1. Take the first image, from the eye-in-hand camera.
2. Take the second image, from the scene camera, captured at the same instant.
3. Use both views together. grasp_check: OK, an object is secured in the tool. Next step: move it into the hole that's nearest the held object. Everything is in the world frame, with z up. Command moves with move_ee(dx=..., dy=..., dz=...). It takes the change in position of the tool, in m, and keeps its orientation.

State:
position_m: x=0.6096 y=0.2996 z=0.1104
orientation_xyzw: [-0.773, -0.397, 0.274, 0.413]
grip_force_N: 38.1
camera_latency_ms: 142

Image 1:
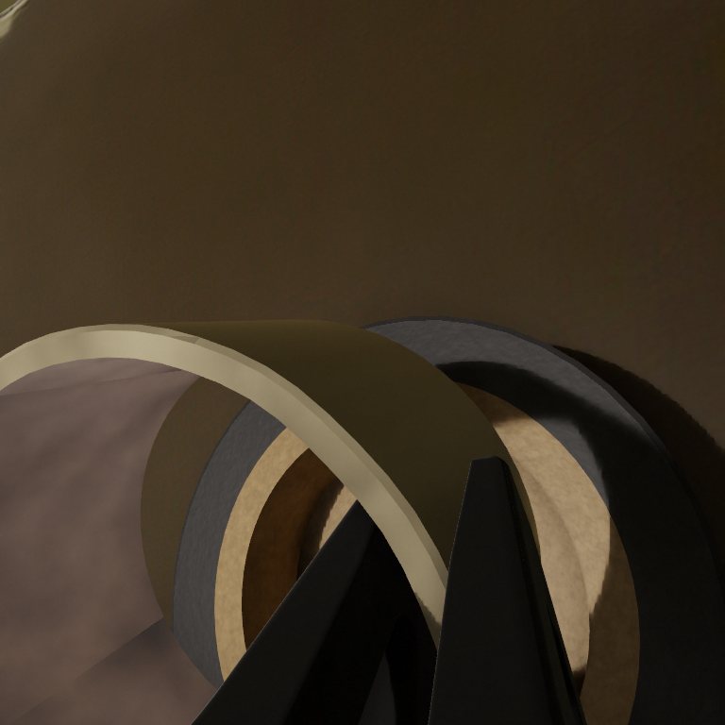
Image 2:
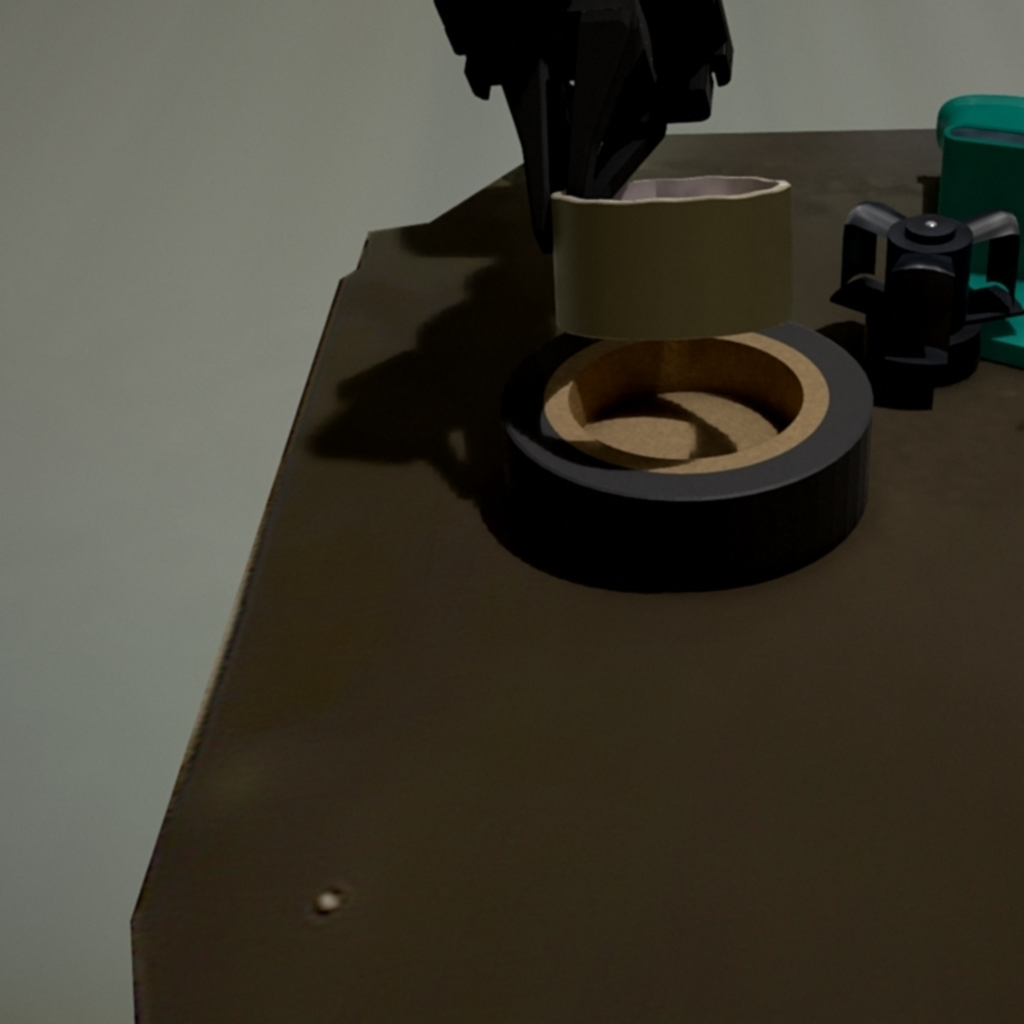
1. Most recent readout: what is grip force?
38.1 N
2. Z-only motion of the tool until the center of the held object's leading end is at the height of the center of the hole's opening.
move_ee(dx=0.0000, dy=0.0000, dz=-0.0381)
